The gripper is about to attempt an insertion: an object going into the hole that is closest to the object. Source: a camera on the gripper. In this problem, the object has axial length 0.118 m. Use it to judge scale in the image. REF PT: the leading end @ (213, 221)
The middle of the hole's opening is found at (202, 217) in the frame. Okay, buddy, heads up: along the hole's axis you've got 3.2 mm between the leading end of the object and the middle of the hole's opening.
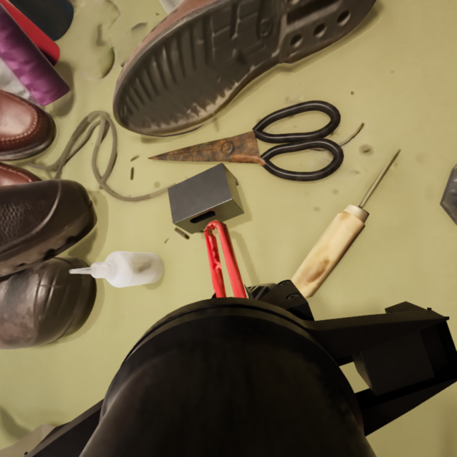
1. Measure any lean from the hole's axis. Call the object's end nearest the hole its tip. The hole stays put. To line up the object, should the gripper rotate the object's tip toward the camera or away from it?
Rotate the tip 3° toward the camera.
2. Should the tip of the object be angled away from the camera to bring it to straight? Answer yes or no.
no
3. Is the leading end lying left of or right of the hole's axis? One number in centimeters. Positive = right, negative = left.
0.85
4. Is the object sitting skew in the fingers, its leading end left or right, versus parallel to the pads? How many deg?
Right, 6 deg
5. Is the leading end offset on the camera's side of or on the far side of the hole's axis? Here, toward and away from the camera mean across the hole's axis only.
Far side
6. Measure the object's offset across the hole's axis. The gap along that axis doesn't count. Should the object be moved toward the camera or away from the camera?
toward the camera
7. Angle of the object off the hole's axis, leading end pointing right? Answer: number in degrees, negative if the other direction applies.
1
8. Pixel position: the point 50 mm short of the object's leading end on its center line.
(224, 274)
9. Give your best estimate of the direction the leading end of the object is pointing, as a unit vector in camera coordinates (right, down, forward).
[-0.20, -0.87, 0.45]
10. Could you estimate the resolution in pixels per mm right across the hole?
1.1
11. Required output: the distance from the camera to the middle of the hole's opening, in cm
21.0 cm
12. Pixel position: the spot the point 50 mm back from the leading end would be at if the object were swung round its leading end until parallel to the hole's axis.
(225, 274)
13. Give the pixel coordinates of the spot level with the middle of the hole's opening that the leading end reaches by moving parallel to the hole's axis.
(212, 218)
